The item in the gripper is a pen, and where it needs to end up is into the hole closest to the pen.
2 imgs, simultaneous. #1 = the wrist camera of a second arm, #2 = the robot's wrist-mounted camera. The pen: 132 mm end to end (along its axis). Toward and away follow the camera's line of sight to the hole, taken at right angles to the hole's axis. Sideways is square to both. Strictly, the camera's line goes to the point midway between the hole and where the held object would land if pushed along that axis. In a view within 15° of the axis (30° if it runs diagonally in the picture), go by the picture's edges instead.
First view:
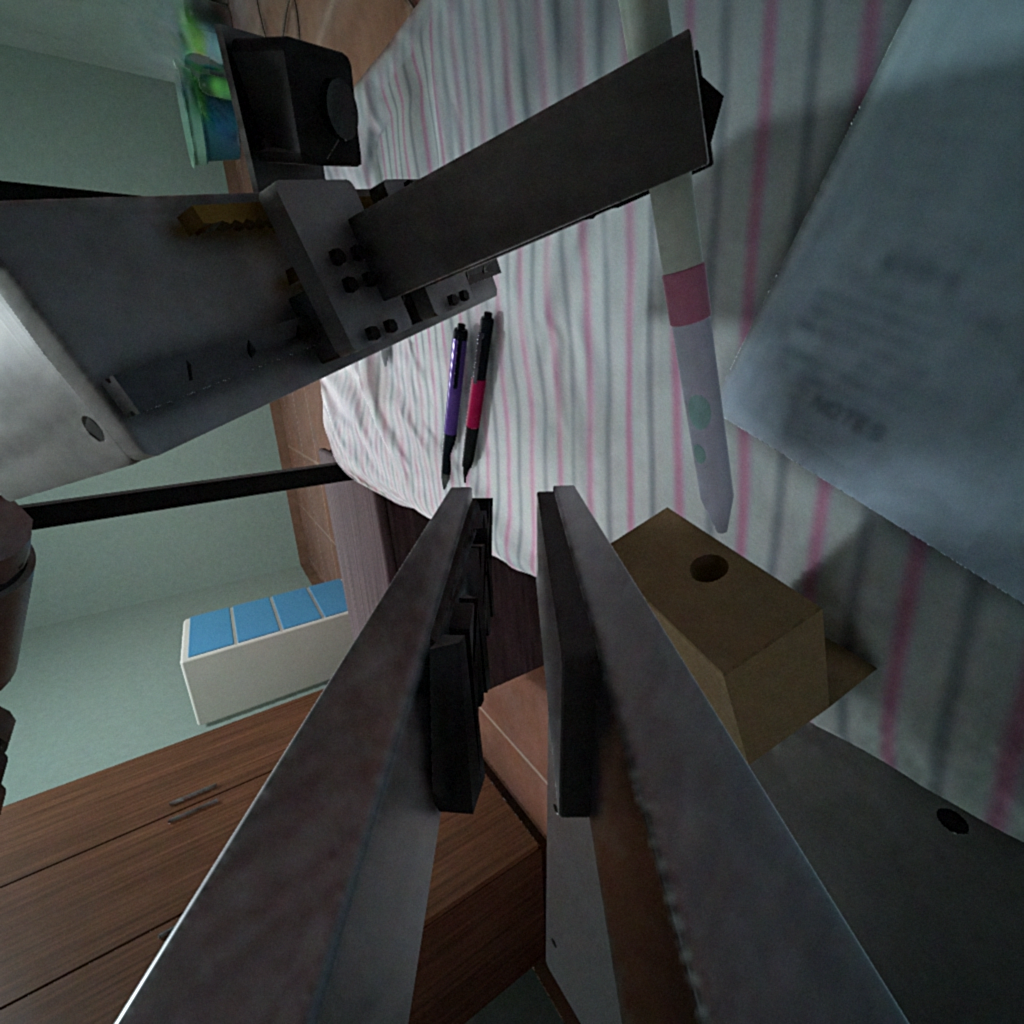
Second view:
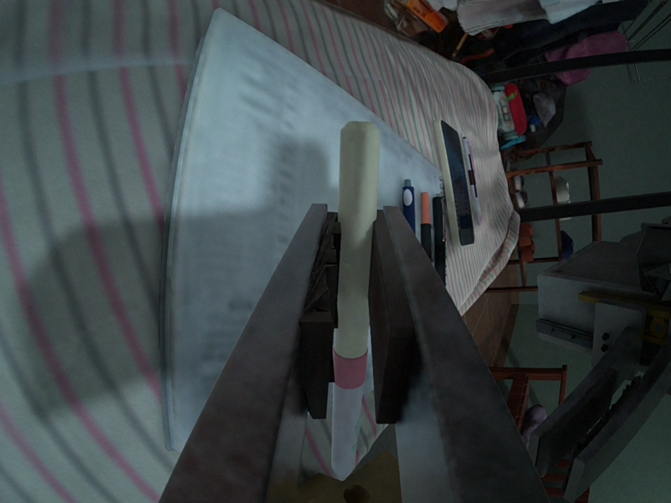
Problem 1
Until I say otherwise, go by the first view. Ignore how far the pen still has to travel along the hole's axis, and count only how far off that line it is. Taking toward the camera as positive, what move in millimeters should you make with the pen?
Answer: 7.0 mm
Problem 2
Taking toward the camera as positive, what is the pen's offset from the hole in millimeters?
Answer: -7.0 mm
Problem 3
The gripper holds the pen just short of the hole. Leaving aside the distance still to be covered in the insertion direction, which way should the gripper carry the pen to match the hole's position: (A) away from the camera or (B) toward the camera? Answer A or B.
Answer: B
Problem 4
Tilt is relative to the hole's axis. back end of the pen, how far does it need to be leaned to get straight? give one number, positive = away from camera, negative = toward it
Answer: -9°
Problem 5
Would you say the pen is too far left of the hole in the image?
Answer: No
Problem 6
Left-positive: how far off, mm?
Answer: -6.2 mm
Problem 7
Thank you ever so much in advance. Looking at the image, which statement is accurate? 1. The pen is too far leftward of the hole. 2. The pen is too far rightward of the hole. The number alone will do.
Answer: 2
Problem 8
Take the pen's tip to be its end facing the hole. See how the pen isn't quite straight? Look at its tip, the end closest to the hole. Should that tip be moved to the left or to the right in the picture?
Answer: Right
